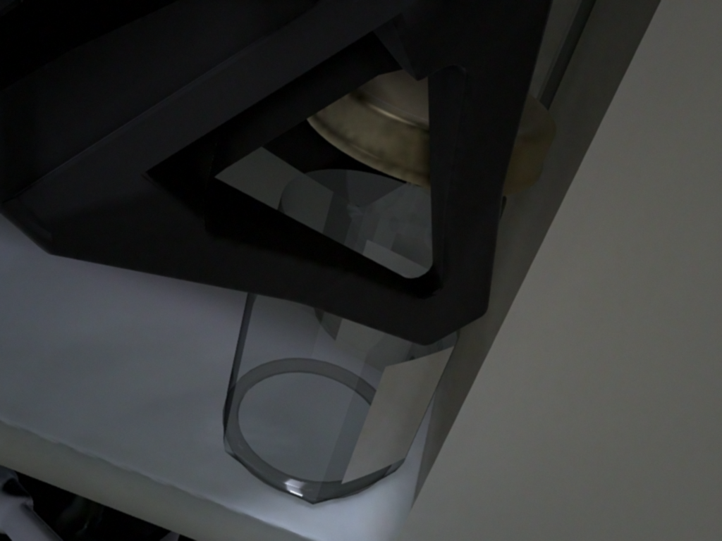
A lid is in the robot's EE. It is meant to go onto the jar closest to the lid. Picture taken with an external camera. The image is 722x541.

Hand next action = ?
Move the lid 3 mm left and 1 mm farther from the camera. Then push it straight on.

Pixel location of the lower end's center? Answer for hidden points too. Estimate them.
[421, 130]

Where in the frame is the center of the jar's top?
[377, 216]

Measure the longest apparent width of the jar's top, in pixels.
197

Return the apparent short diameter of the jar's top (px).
93

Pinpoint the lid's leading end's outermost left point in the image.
[303, 91]

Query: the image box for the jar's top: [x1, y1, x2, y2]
[281, 168, 471, 275]

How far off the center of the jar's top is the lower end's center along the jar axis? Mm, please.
21 mm

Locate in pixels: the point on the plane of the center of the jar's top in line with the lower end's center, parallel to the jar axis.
[390, 223]
